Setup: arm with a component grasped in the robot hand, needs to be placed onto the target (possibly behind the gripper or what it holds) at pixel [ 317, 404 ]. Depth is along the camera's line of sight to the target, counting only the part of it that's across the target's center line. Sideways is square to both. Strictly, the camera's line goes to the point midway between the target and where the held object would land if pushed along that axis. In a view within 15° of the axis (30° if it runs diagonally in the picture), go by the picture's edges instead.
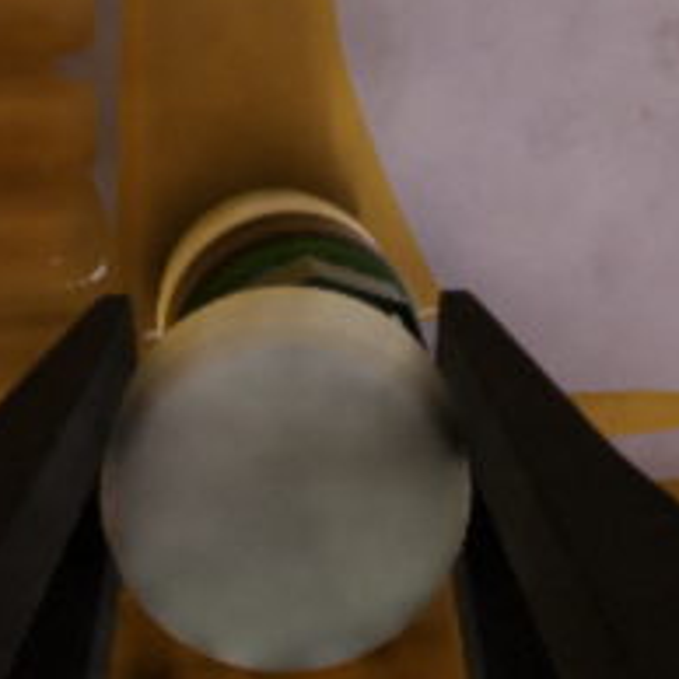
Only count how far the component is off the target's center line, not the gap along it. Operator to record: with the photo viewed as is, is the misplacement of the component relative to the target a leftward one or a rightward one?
Leftward
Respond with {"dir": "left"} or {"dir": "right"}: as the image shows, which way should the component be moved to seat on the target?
{"dir": "right"}
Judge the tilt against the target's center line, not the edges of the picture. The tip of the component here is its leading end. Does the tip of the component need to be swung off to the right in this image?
No.
